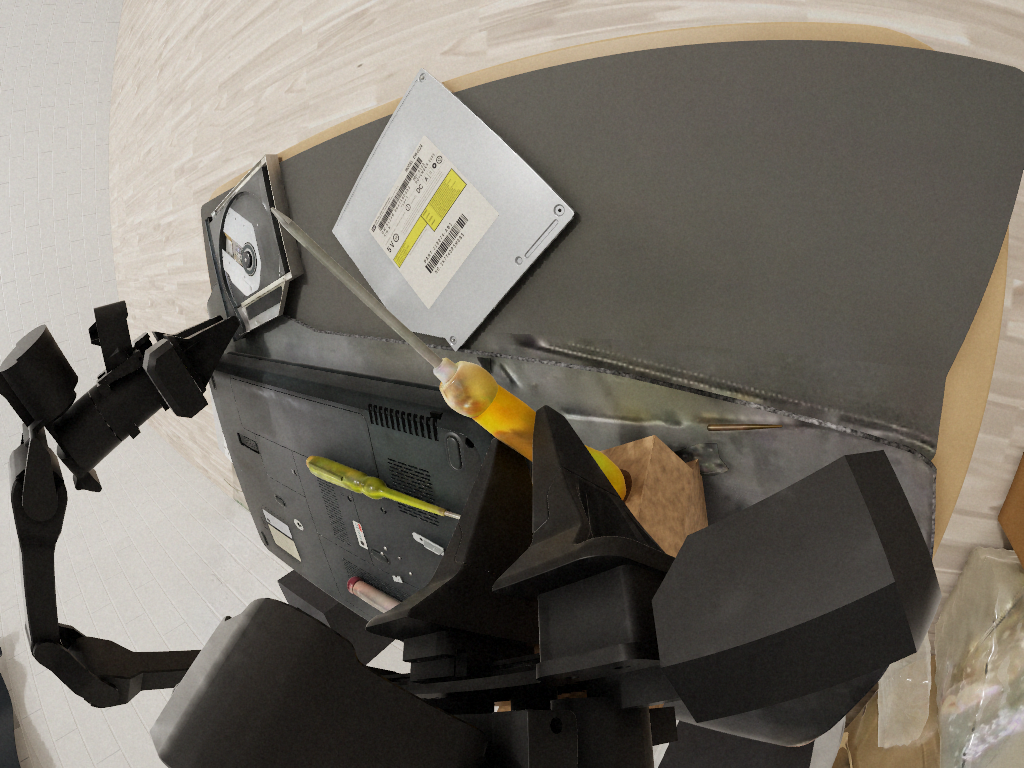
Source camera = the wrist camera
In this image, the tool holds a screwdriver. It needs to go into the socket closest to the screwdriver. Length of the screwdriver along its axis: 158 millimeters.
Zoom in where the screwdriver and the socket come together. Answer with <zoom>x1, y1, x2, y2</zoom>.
<zoom>460, 380, 690, 610</zoom>
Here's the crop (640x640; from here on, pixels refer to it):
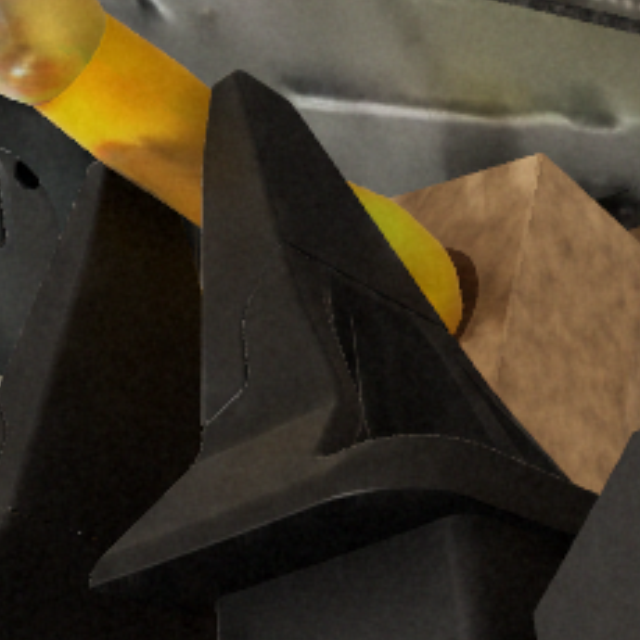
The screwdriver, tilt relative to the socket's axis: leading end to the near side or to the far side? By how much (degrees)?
0 deg
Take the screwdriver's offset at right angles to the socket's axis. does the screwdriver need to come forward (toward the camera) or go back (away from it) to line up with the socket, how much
back, 7 mm
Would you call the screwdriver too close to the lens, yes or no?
Yes
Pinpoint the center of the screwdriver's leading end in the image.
(430, 325)
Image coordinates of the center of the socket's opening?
(415, 314)
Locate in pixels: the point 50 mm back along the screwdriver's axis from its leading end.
(175, 128)
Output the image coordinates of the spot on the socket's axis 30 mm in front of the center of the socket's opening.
(274, 209)
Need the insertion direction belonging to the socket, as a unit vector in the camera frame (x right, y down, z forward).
[0.73, 0.58, 0.35]
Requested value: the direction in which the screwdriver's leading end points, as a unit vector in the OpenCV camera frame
[0.73, 0.59, 0.35]
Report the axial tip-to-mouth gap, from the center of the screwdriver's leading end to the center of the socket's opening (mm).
2 mm
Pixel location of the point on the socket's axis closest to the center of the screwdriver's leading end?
(406, 307)
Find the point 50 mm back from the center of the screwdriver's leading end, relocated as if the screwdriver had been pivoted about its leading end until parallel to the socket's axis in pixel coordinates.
(172, 133)
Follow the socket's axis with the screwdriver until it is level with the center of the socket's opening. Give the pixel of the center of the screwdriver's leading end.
(438, 331)
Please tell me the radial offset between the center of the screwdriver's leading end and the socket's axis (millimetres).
7 mm
